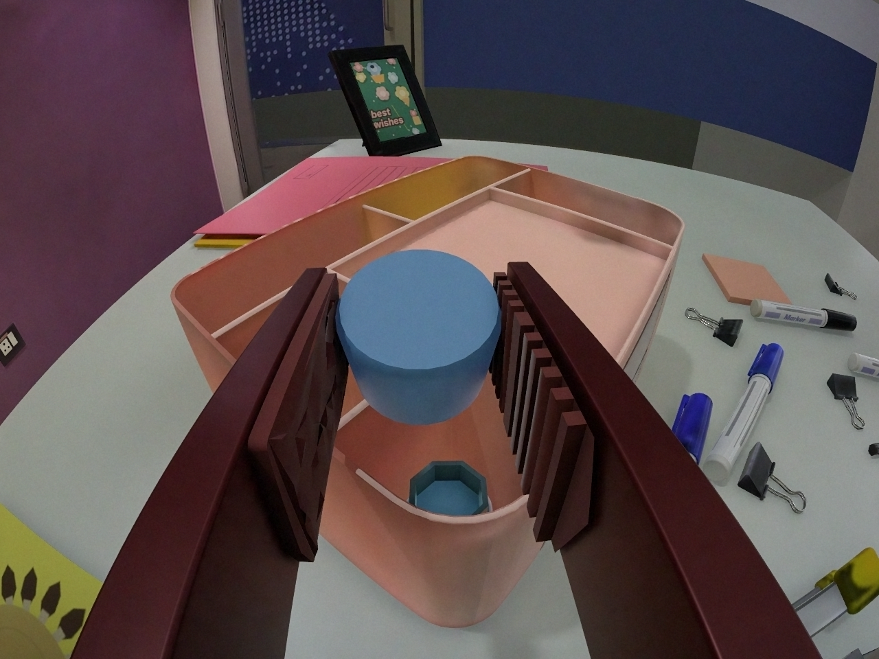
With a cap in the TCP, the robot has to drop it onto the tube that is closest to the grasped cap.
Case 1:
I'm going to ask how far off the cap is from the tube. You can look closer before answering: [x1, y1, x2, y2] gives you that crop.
[210, 170, 580, 540]
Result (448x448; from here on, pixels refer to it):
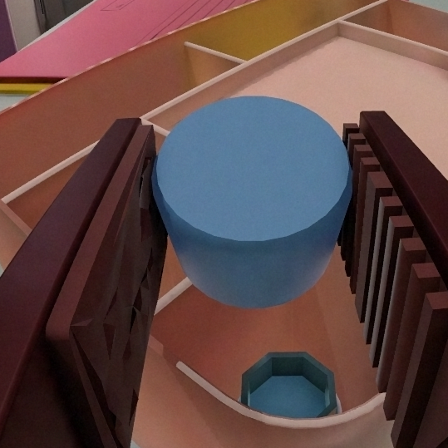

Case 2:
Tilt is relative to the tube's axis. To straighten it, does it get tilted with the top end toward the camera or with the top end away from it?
Top away

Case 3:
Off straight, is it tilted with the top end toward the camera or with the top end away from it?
Top toward

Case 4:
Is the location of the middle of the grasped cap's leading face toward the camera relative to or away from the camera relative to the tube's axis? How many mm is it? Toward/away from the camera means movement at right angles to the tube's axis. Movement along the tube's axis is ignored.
away, 9.1 mm

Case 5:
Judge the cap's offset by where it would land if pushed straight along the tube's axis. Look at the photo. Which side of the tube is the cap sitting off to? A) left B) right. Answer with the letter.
A

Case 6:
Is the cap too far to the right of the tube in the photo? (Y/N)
N

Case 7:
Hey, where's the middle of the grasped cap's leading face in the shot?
x=254, y=243

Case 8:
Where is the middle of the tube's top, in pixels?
x=288, y=390

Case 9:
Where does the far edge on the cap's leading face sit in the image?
x=255, y=183

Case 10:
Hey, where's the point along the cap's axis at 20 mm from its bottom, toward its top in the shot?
x=252, y=164

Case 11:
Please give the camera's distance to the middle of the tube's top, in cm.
10.6 cm

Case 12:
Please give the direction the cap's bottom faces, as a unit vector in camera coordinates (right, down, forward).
[-0.02, 0.62, 0.79]

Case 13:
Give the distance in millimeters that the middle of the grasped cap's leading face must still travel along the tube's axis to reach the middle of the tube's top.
33.9 mm

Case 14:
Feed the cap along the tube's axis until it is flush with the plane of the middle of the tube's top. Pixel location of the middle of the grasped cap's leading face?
x=260, y=354
